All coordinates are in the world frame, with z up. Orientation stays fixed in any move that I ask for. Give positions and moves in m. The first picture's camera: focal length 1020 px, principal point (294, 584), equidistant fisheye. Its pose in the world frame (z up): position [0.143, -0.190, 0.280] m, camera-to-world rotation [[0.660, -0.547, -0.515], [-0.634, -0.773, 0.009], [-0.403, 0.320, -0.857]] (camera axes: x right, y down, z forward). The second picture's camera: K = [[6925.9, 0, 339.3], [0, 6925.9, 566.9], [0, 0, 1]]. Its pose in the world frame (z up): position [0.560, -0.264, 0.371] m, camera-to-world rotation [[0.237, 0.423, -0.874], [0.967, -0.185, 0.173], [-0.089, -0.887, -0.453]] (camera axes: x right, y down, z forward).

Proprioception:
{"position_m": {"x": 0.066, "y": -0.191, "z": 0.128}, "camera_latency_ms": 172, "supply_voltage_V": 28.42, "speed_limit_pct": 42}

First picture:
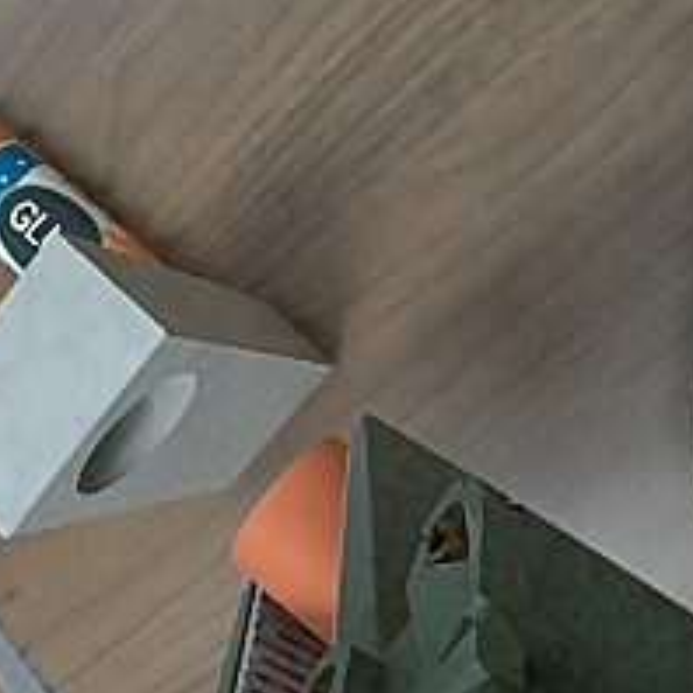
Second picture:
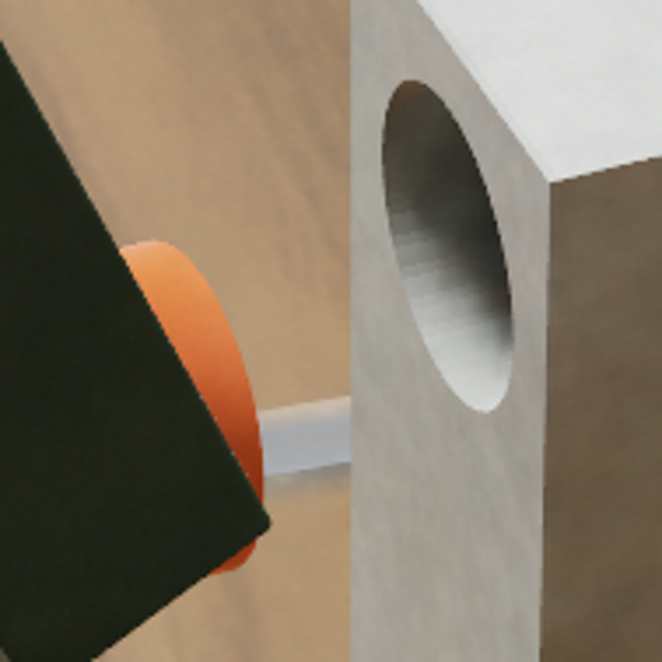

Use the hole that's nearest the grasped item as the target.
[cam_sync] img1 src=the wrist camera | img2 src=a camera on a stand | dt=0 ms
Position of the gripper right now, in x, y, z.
{"x": 0.066, "y": -0.191, "z": 0.128}
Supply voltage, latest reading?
28.42 V
